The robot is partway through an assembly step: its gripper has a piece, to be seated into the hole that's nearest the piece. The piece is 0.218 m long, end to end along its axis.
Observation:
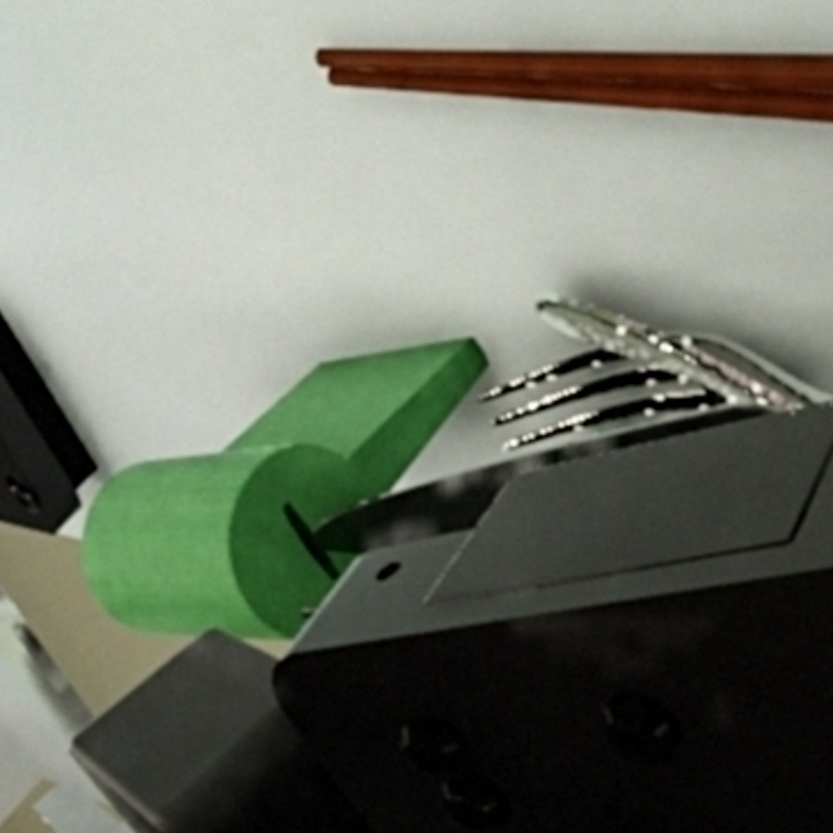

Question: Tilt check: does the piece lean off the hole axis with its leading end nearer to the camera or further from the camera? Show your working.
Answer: Leading end at (312,543)
30 mm back along its center line: (432,519)
If it were straight, that would be at (421,540)
The difference has a component of 13.0 px further from the camera
At about 4.49 px/mm, that's 13.0 / 4.49 = 2.9 mm
Its rear end leans asin(2.9 / 30) = 6° that way, so its leading end points nearer to the camera
So: Nearer
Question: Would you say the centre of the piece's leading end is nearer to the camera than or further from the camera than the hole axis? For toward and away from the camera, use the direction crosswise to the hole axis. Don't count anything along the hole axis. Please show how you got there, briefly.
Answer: Leading end at (312,543), hole at (310,542)
Gap along the axis ≈ 3.0 mm
Pushed straight in, it lands at (302,543)
Its miss has a component of 8.6 px nearer to the camera
Scale that way ≈ 4.41 px/mm
Offset = 8.6 / 4.41 = 2.0 mm
So: Nearer
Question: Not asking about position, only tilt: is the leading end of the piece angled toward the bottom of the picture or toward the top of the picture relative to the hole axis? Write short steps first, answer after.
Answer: Leading end at (312,543)
30 mm back along its center line: (432,519)
If it were straight, that would be at (421,540)
The difference has a component of 20.6 px toward the top of the picture
At about 5.98 px/mm, that's 20.6 / 5.98 = 3.4 mm
Its rear end leans asin(3.4 / 30) = 7° that way, so its leading end points toward the bottom of the picture
So: Down
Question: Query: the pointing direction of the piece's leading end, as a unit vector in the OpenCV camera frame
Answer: [-0.74, 0.15, 0.65]
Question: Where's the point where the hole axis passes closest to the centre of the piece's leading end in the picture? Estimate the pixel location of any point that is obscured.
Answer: (320,542)
